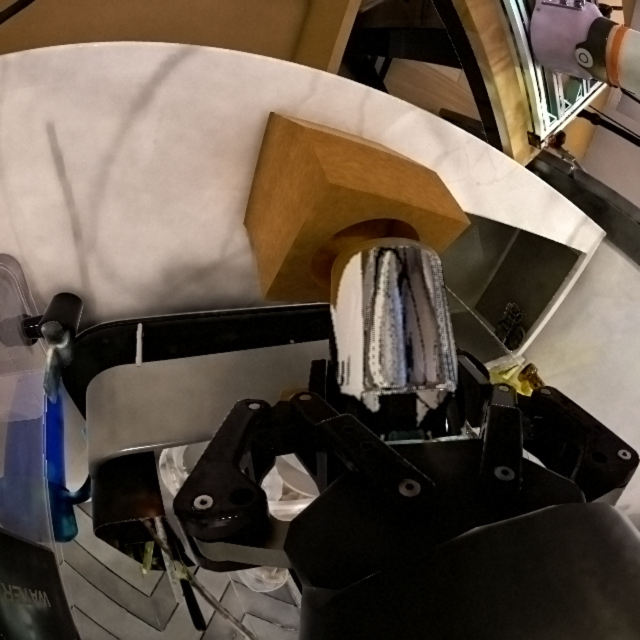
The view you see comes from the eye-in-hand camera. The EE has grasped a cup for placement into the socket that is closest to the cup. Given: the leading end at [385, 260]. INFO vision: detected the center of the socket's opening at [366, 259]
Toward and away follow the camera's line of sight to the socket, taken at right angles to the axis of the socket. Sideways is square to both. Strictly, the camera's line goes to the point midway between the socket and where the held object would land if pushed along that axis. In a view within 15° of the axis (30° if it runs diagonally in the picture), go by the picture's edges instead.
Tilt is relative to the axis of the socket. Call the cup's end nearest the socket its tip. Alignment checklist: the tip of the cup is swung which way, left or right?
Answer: right
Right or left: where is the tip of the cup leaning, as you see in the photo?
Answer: right
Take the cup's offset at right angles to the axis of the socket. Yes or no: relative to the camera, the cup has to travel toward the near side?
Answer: No
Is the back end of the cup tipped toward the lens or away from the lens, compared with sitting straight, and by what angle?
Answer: Away from the lens, 7°
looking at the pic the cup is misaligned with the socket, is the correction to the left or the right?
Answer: to the left
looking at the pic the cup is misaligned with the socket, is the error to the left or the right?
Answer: to the right
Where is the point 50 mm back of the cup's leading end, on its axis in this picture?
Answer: [392, 353]
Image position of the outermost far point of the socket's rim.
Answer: [378, 284]
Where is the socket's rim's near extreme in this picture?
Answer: [350, 225]
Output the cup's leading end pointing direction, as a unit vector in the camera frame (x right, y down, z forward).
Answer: [-0.01, -0.97, 0.26]
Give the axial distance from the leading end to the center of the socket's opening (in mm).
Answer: 8.4 mm
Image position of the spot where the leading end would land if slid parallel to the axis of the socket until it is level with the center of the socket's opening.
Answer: [380, 248]
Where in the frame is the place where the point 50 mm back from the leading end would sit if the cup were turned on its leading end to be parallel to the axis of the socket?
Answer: [419, 344]
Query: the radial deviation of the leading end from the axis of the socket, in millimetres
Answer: 10.9 mm
